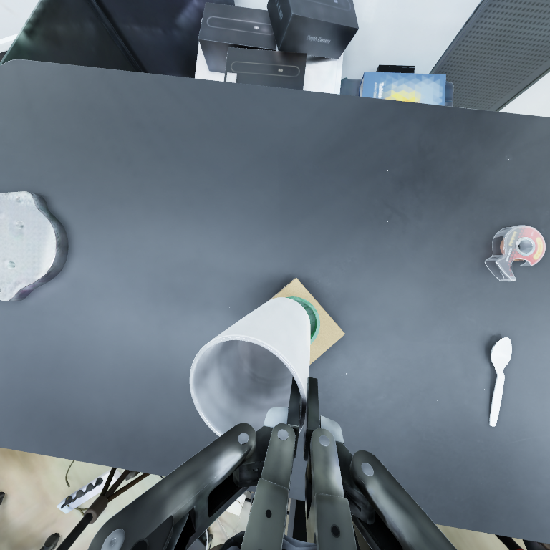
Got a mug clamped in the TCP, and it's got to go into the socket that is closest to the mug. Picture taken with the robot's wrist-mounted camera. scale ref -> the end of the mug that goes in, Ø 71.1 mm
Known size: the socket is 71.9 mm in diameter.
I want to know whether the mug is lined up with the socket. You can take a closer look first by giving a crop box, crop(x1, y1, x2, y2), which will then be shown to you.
crop(200, 220, 390, 410)
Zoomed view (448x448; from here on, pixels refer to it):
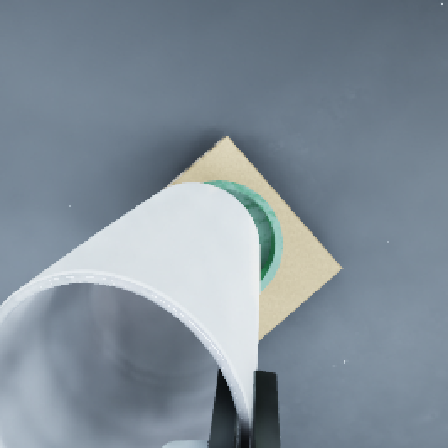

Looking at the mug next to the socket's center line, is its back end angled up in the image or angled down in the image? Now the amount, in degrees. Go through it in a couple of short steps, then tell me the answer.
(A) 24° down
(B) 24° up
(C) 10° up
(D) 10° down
Leading end at [196, 242]
50 mm back along its center line: [173, 284]
If it were straight, that would be at [198, 266]
The difference has a component of 20.3 px down in the image
At about 2.27 px/mm, that's 20.3 / 2.27 = 8.9 mm
Its back end leans asin(8.9 / 50) = 10° that way, so its leading end points up in the image
Answer: D

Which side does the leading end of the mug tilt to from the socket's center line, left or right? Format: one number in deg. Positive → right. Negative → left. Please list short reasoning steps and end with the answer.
Leading end at [196, 242]
50 mm back along its center line: [173, 284]
If it were straight, that would be at [198, 266]
The difference has a component of 25.3 px left
At about 2.25 px/mm, that's 25.3 / 2.25 = 11.2 mm
Its back end leans asin(11.2 / 50) = 13° that way, so its leading end points right
Answer: 13

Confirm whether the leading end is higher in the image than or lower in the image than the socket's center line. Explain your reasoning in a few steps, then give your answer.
Leading end at [196, 242], socket at [219, 243]
Gap along the axis ≈ 44.5 mm
Pushed straight in, it lands at [195, 228]
Its miss has a component of 15.4 px up in the image
Scale that way ≈ 1.55 px/mm
Offset = 15.4 / 1.55 = 9.9 mm
Answer: Higher

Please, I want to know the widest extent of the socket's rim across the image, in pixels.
112 px

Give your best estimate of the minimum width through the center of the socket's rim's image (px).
110 px

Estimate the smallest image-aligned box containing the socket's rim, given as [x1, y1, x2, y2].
[164, 188, 274, 299]

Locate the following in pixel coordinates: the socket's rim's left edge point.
[164, 243]

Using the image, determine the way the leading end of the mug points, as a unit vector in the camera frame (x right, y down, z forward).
[0.25, -0.14, 0.96]

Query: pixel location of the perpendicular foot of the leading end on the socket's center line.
[224, 260]
